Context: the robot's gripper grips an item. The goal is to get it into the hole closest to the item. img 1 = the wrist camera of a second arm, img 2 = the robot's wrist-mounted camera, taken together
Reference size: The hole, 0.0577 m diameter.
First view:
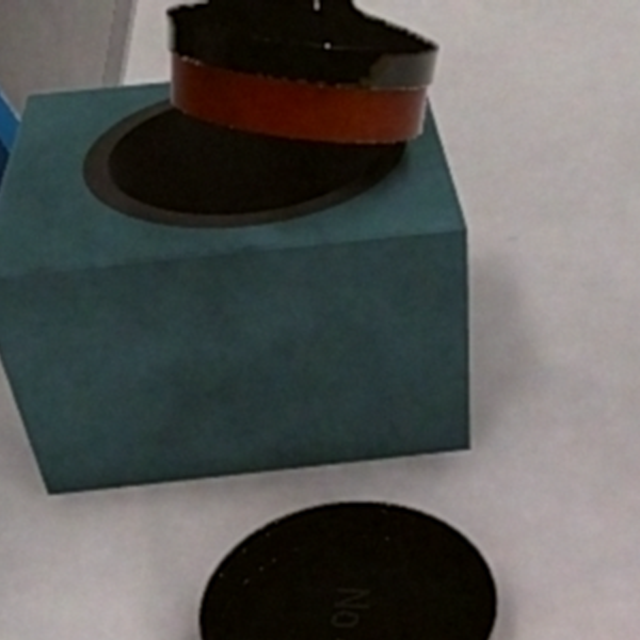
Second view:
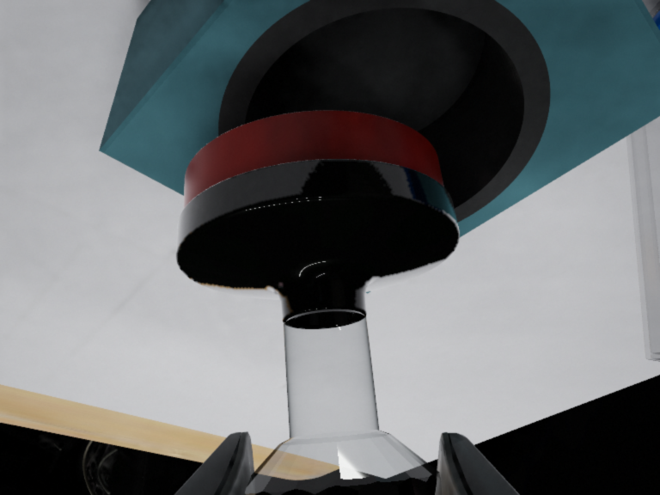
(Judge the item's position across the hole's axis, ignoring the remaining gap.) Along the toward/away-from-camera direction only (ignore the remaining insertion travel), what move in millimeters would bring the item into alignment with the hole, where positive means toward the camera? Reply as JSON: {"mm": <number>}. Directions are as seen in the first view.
{"mm": -10}
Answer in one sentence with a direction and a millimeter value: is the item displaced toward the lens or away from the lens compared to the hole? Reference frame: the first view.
It is displaced 10 mm toward the lens.
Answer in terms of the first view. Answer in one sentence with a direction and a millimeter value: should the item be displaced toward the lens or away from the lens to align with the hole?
It should be displaced 10 mm away from the lens.
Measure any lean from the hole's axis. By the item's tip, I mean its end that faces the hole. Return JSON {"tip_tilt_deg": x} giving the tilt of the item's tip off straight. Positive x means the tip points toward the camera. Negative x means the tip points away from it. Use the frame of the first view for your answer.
{"tip_tilt_deg": 13}
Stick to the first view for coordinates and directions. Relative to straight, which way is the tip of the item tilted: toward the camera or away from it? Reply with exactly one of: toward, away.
toward
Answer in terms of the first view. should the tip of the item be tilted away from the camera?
yes
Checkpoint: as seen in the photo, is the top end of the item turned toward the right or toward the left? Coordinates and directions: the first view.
right
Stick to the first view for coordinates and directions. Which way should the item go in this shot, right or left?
It should go left.
